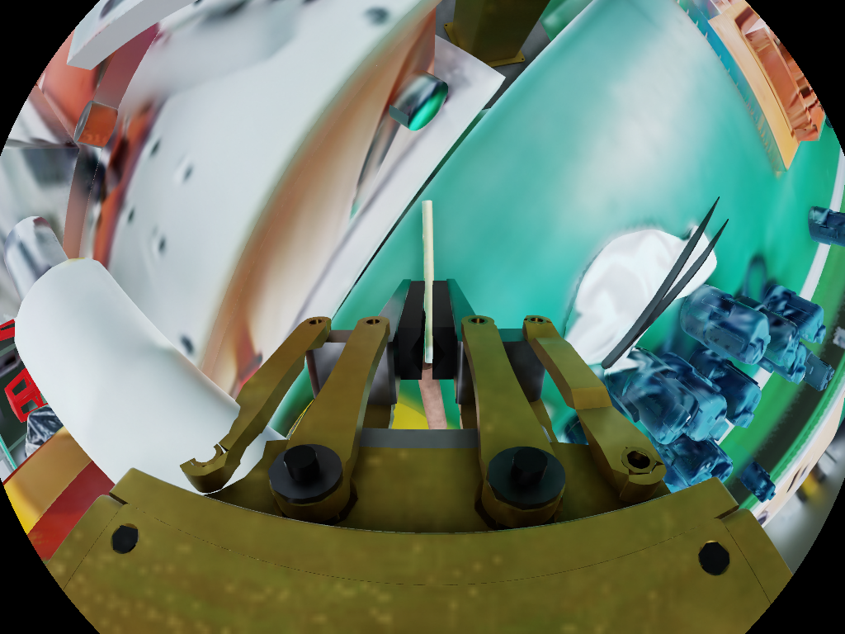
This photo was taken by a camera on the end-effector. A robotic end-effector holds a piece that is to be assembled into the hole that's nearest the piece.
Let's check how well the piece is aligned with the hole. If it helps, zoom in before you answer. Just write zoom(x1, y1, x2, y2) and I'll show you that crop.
zoom(380, 300, 480, 400)
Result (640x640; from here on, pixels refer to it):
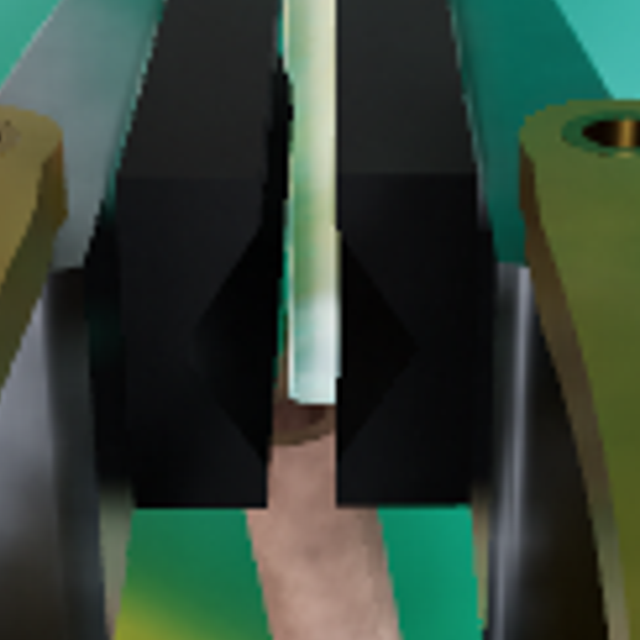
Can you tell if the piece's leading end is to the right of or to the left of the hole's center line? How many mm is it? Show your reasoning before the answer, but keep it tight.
Leading end at (320, 393), hole at (292, 414)
Gap along the axis ≈ 0.7 mm
Pushed straight in, it lands at (322, 400)
Its miss has a component of 31.5 px right
Scale that way ≈ 11.24 px/mm
Offset = 31.5 / 11.24 = 2.8 mm
Final answer: 2.8 mm right
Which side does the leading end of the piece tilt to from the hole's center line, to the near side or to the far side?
near side
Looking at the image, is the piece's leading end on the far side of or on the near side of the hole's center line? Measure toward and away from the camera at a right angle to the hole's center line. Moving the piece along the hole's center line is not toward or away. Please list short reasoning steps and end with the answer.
Leading end at (320, 393), hole at (292, 414)
Gap along the axis ≈ 0.7 mm
Pushed straight in, it lands at (322, 400)
Its miss has a component of 8.4 px to the far side
Scale that way ≈ 5.13 px/mm
Offset = 8.4 / 5.13 = 1.6 mm
Final answer: far side
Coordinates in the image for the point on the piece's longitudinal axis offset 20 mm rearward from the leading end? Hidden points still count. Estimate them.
(317, 176)
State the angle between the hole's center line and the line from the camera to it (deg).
63
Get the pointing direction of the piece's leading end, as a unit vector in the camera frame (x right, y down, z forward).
[0.02, 0.98, 0.21]
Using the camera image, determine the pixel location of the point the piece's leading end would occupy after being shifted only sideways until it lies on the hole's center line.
(291, 408)
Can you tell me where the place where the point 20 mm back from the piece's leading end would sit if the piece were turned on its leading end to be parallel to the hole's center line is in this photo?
(281, 188)
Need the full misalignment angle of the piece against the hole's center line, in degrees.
11
